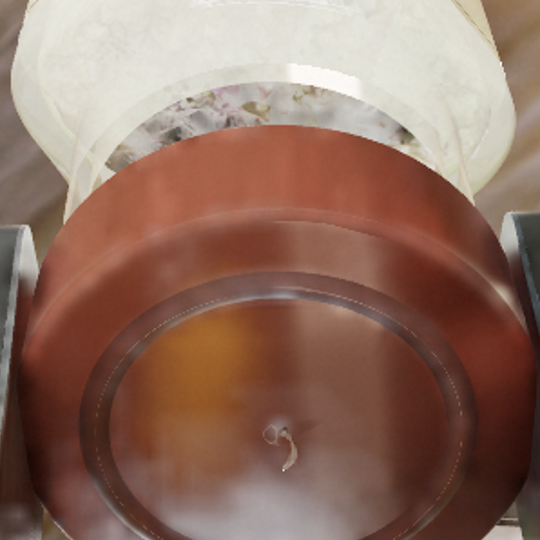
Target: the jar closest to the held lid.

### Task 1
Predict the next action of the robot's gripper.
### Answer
Move the held lid 6.3 mm toward the viewer. Then push it straight on.
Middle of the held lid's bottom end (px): [273, 331]
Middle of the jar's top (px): [269, 239]
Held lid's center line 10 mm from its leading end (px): [276, 412]
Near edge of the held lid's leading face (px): [266, 122]
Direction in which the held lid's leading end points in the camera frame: [0.01, -0.43, 0.90]
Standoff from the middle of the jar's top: 5.4 mm
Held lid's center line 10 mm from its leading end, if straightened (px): [276, 413]
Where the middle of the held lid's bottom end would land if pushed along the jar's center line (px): [272, 292]
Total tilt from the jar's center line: 1°
